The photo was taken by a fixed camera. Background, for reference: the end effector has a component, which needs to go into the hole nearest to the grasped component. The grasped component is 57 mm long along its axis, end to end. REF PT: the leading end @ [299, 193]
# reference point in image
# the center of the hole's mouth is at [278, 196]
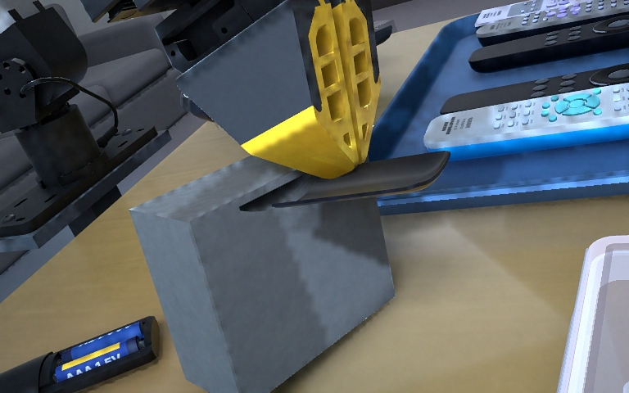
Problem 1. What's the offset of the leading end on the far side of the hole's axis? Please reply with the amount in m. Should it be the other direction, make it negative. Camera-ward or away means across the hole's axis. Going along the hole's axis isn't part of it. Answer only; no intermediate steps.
+0.0052

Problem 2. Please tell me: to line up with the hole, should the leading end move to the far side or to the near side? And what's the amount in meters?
Near side, 0.0052 m

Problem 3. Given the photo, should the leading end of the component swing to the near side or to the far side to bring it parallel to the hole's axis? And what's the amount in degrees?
Far side, 11 degrees

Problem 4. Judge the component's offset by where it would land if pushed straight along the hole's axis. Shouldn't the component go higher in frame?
No

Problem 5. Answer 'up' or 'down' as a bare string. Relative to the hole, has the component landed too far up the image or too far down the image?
up

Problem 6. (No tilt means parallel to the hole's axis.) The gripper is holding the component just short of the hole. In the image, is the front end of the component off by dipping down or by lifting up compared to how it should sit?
down

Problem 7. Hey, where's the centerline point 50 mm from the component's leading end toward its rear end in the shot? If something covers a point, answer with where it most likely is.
[418, 176]

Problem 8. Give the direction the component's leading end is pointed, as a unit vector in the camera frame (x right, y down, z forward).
[-0.82, 0.11, 0.56]

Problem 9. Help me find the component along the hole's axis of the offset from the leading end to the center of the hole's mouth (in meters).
0.0057 m

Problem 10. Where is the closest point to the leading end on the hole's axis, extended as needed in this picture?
[288, 198]

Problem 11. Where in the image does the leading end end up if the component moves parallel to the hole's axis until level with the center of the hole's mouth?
[289, 192]

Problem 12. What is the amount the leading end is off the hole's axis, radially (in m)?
0.0057 m
